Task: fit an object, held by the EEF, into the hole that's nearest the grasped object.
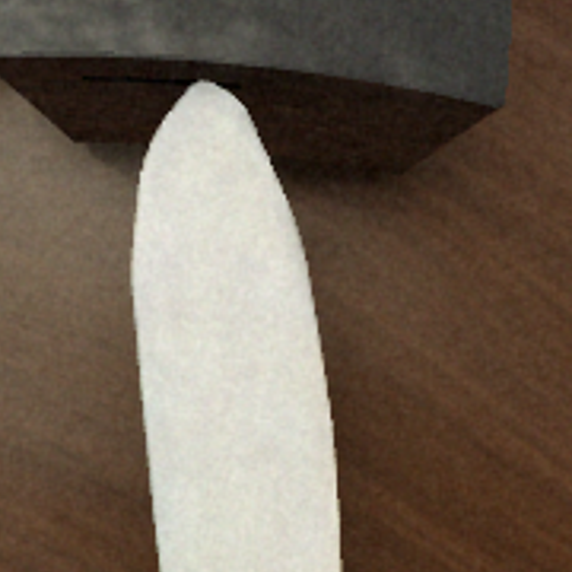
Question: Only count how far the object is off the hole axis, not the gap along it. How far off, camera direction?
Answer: 9.9 mm too close to the camera.
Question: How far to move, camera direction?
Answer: 9.9 mm away from the camera.
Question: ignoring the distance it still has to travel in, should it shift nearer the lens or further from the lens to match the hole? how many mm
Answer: further from the lens, 9.9 mm
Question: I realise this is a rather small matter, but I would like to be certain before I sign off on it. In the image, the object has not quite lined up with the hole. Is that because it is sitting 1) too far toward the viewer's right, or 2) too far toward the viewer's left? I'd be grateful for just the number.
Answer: 1
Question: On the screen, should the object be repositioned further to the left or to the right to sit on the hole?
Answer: It should be repositioned further to the left.
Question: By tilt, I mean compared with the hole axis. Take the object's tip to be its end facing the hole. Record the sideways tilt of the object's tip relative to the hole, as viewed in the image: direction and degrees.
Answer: Left, 9°
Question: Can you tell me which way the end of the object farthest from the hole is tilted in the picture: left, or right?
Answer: Right
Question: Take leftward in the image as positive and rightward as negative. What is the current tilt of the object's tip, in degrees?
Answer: 9°
